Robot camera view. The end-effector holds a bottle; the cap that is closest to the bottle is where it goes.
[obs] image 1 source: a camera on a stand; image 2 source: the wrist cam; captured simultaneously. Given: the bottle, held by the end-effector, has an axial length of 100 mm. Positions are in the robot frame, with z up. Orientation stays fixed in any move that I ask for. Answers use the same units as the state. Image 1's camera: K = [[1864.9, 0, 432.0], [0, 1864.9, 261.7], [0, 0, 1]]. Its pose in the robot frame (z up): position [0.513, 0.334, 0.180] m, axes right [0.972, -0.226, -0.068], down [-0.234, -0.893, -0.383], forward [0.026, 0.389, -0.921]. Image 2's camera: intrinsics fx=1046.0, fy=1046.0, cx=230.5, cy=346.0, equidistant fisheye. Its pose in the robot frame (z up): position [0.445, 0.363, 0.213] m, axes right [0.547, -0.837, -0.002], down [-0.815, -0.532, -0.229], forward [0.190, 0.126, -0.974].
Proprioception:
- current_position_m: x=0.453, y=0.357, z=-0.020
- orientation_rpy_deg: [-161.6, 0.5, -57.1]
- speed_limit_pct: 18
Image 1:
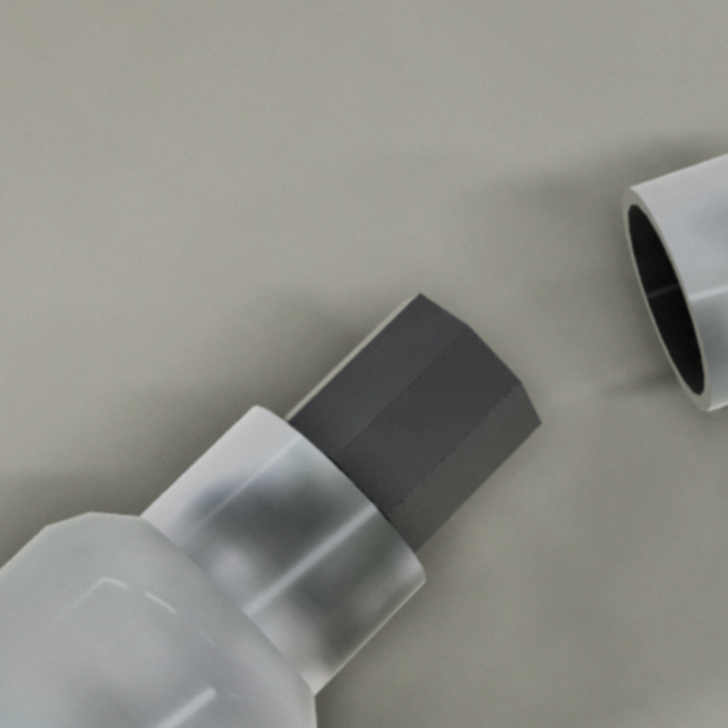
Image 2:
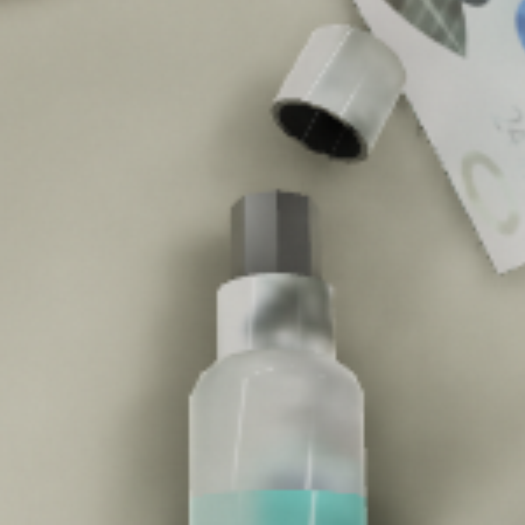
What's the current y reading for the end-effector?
0.357 m
